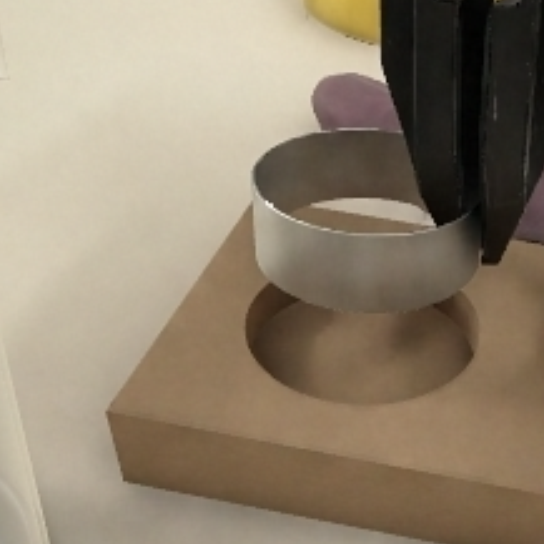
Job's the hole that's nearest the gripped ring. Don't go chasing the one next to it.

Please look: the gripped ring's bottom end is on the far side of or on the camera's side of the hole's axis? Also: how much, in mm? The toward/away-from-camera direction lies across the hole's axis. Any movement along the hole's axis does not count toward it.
9.1 mm to the far side
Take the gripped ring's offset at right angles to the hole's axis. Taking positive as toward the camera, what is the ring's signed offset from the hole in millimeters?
-9.1 mm
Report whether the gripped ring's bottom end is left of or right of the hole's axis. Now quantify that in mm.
0.5 mm right
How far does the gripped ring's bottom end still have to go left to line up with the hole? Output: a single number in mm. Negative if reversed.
+0.5
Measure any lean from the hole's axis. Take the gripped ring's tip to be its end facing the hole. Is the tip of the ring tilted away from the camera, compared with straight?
No
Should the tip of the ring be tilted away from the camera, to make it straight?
Yes
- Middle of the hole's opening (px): (364, 321)
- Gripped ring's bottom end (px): (369, 249)
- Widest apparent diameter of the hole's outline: 235 px
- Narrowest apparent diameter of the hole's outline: 150 px
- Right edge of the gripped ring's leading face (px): (478, 253)
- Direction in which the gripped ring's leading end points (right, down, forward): [-0.08, 0.80, 0.59]
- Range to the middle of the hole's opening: 17.8 cm
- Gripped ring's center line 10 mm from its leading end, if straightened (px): (370, 209)
